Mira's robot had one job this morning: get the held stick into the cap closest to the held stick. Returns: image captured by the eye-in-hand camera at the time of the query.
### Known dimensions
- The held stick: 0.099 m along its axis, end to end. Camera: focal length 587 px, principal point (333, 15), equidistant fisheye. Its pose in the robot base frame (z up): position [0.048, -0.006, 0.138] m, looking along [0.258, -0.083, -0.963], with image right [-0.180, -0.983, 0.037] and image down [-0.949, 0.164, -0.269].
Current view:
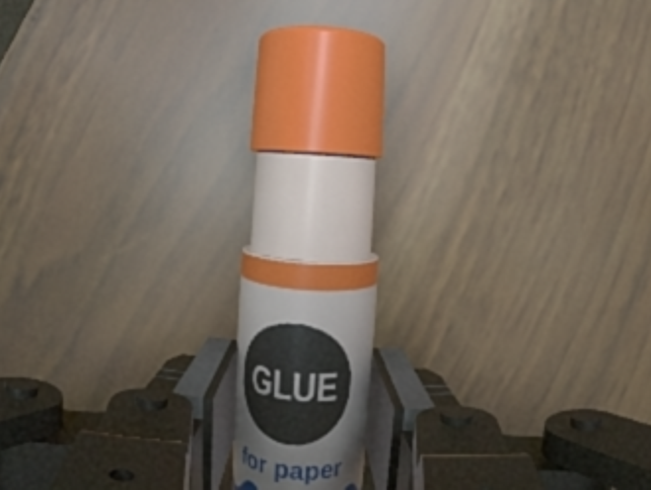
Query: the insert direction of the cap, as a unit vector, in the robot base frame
[0.97, -0.23, 0.00]
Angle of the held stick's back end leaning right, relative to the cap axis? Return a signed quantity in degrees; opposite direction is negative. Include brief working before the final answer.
Leading end at (316, 157)
50 mm back along its center line: (302, 386)
If it were straight, that would be at (304, 386)
The difference has a component of 1.6 px left
At about 4.78 px/mm, that's 1.6 / 4.78 = 0.3 mm
Its back end leans asin(0.3 / 50) = 0° that way
Answer: 0
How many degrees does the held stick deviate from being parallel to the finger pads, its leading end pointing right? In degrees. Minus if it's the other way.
0
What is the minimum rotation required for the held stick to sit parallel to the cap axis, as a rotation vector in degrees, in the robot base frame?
[0, 0, 0]
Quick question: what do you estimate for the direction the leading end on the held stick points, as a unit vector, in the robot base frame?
[0.97, -0.24, 0.00]
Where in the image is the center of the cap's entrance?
(316, 154)
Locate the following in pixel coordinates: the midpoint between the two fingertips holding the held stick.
(302, 397)
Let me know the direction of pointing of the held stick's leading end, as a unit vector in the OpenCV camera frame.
[0.06, -0.96, 0.27]
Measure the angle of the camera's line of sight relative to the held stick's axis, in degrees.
88 deg
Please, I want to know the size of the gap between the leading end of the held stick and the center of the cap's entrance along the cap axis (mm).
0.6 mm
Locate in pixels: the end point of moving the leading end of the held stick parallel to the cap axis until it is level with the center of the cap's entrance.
(316, 154)
